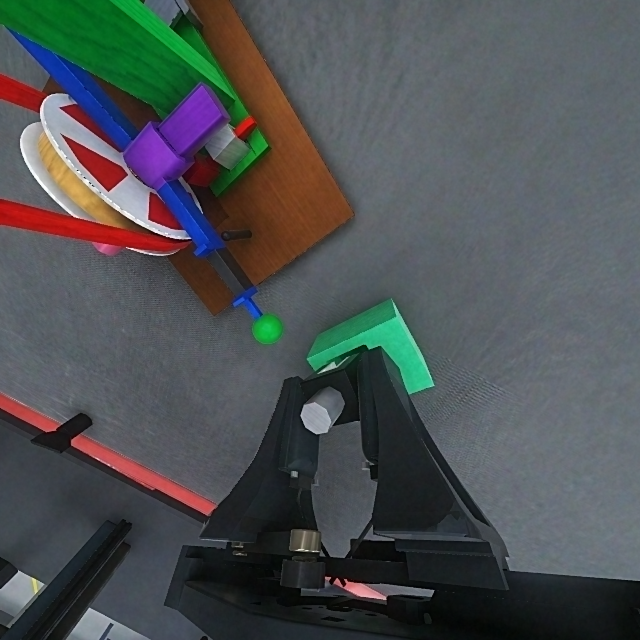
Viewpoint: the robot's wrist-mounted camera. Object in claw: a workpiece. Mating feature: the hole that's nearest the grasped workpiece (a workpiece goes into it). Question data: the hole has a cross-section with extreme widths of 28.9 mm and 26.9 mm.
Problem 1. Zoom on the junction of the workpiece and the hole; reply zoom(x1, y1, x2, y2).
zoom(310, 300, 470, 460)
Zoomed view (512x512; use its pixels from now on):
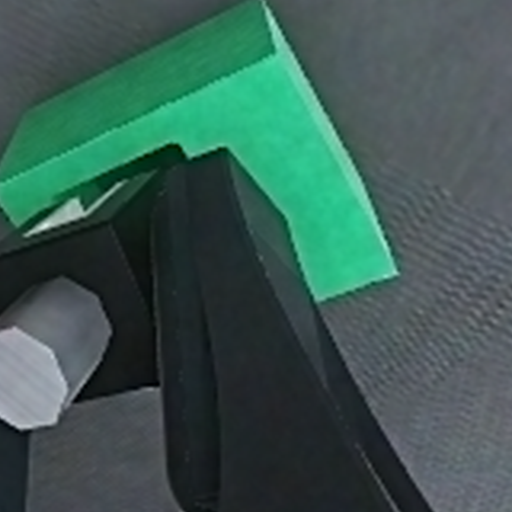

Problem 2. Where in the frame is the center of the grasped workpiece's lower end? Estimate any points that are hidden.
(127, 251)

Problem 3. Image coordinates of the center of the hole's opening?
(144, 223)

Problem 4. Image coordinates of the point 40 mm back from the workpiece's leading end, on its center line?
(38, 354)

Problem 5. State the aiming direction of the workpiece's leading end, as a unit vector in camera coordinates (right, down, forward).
[0.43, -0.15, 0.89]

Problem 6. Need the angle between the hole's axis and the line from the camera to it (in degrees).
33 degrees

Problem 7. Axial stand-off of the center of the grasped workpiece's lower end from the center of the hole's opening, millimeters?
9 mm

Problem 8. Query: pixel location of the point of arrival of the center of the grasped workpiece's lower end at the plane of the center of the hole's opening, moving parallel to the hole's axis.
(131, 224)

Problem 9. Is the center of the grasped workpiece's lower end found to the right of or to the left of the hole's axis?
left

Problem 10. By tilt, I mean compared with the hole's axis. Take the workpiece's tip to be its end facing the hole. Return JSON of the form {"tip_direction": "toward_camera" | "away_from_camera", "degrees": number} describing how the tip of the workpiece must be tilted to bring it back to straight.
{"tip_direction": "toward_camera", "degrees": 10}

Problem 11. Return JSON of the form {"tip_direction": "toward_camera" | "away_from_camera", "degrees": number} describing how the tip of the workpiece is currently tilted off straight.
{"tip_direction": "away_from_camera", "degrees": 10}

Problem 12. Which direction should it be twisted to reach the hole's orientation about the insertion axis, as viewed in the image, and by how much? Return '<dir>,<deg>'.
counterclockwise,2

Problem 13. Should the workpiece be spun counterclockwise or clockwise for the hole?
Counterclockwise

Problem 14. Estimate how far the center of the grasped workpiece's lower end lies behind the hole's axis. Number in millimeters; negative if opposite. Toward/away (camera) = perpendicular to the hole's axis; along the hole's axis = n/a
1

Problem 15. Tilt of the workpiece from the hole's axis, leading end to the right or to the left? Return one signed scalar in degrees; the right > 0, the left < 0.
15

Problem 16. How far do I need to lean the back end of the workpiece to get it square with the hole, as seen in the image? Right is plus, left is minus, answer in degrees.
15°

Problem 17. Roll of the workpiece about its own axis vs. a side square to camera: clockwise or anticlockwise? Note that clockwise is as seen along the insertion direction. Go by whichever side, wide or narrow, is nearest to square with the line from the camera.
clockwise
